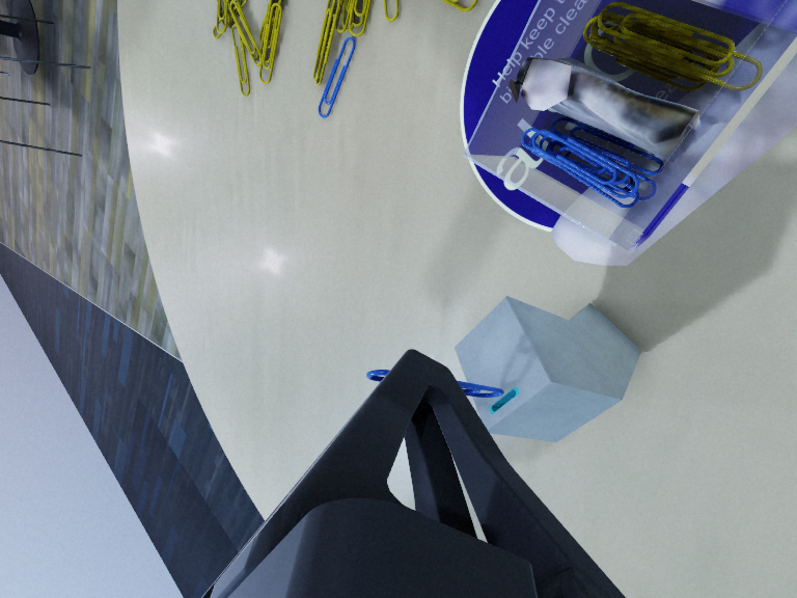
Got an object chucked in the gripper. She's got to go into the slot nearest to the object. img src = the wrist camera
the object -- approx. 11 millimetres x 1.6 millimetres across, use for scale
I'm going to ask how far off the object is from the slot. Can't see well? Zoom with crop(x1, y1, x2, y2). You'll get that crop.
crop(430, 340, 540, 450)
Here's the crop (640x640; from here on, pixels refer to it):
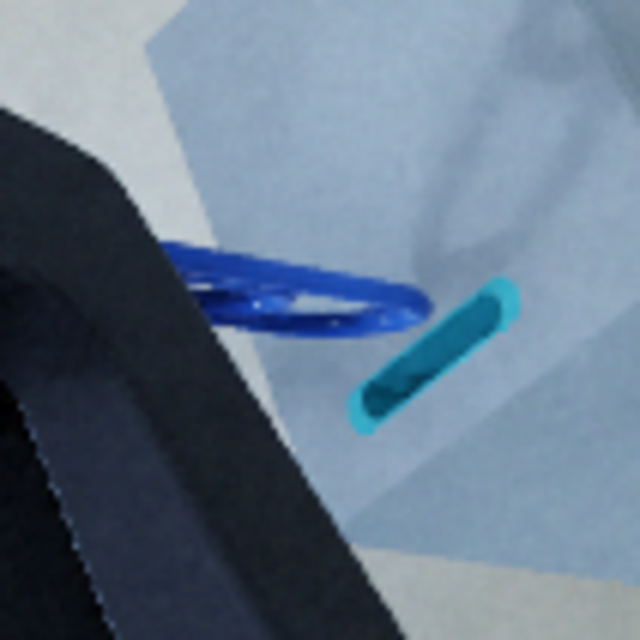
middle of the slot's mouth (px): (430, 357)
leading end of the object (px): (401, 320)
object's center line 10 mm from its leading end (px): (276, 299)
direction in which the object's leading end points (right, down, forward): [0.82, 0.24, 0.52]
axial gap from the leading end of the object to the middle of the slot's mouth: 2.0 mm
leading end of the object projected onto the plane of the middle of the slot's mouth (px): (425, 325)

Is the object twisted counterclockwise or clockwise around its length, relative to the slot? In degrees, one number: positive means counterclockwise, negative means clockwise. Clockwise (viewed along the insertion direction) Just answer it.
-24

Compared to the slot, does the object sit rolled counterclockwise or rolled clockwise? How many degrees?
clockwise, 24 degrees

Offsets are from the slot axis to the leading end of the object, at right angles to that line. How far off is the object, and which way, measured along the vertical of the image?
1.7 mm toward the top

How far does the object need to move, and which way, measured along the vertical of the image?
1.7 mm toward the bottom

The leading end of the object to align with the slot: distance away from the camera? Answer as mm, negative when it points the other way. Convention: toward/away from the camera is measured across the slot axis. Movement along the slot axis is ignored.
-0.8

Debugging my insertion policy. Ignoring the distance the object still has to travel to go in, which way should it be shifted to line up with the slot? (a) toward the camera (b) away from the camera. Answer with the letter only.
a
